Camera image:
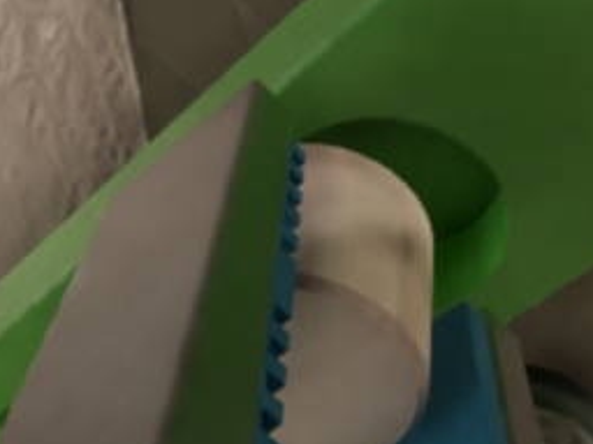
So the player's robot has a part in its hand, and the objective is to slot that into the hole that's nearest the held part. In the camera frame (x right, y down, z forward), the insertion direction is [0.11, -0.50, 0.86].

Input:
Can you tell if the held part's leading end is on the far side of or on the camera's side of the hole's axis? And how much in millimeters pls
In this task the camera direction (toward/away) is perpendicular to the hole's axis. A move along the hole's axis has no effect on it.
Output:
2.3 mm to the camera's side
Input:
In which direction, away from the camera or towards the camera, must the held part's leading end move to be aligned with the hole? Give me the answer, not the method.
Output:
away
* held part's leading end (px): [319, 239]
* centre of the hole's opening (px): [386, 221]
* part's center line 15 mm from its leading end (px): [302, 327]
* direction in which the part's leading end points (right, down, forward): [0.11, -0.50, 0.86]
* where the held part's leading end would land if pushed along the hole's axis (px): [326, 197]
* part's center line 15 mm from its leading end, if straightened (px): [303, 328]
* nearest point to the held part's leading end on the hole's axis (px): [382, 264]
